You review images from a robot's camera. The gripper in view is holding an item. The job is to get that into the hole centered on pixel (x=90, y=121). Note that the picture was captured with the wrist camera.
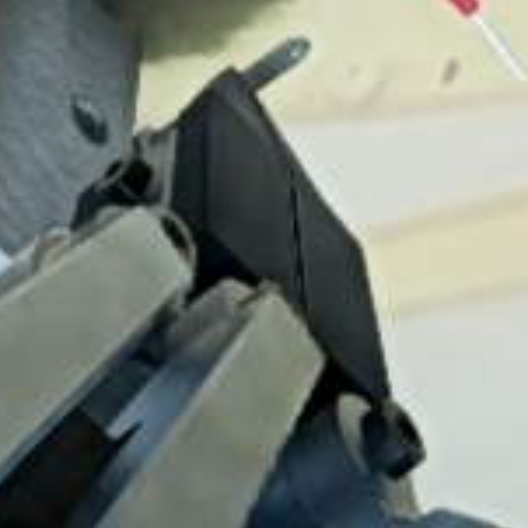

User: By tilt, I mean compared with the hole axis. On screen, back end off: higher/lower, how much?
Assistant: Higher, 2°
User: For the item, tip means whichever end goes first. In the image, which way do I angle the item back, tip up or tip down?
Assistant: Tip up
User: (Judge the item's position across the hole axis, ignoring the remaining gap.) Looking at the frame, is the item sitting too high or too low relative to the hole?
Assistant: Too low
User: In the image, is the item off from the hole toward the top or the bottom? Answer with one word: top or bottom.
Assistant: bottom
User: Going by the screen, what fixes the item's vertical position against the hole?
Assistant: Bring it higher
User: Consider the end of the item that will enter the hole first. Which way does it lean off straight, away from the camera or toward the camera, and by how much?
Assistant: Away from the camera, 4°
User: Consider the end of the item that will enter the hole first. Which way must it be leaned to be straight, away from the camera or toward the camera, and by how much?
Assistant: Toward the camera, 4°
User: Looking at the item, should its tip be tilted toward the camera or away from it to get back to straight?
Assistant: toward
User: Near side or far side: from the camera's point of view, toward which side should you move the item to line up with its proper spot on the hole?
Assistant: Far side
